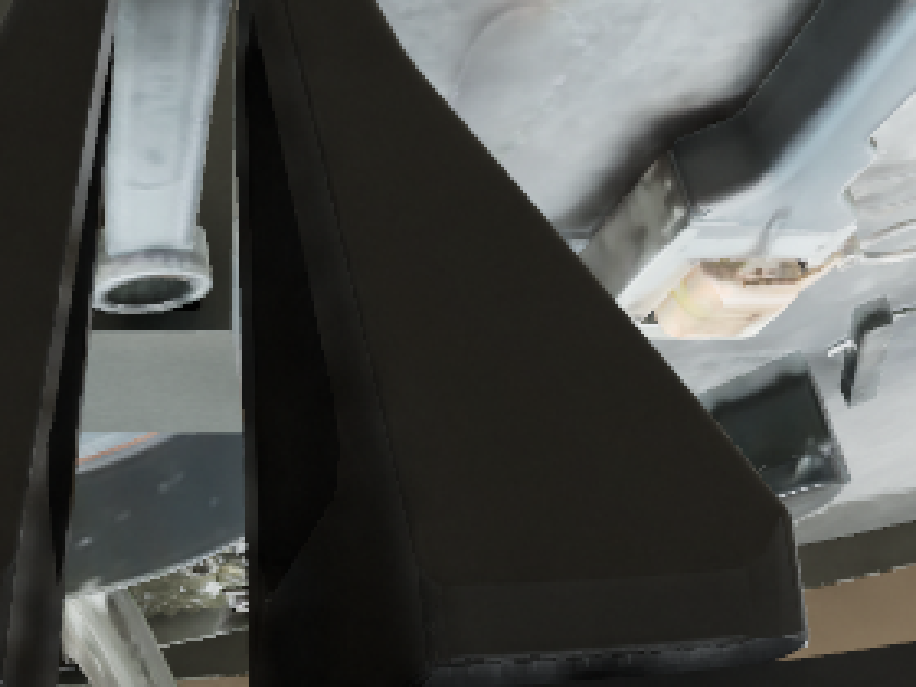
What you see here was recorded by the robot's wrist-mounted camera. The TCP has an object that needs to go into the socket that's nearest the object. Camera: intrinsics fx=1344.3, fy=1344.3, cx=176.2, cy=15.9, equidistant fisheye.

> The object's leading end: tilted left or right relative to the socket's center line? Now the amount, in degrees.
left, 6°
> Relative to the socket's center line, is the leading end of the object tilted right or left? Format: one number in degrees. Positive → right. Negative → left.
-6
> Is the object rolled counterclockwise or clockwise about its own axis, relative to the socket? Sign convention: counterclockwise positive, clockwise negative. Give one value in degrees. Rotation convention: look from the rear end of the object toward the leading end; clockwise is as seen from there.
9
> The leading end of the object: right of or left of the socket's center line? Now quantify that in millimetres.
right, 1.1 mm
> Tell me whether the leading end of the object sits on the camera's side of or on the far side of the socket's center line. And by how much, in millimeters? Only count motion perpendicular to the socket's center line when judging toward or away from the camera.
camera's side, 3.5 mm
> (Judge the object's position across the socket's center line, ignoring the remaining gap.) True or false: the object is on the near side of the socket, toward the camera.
True
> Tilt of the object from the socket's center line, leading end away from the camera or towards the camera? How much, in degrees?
away, 11°
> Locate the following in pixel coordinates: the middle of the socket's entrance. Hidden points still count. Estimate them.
(135, 281)
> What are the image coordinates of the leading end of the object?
(143, 286)
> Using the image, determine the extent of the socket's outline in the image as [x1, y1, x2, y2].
[69, 252, 201, 311]
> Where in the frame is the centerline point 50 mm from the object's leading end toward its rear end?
(158, 159)
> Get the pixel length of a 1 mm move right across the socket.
6.2
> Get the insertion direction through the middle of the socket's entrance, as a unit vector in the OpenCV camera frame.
[0.08, 0.64, 0.76]
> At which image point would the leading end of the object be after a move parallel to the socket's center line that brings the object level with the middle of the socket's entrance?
(146, 299)
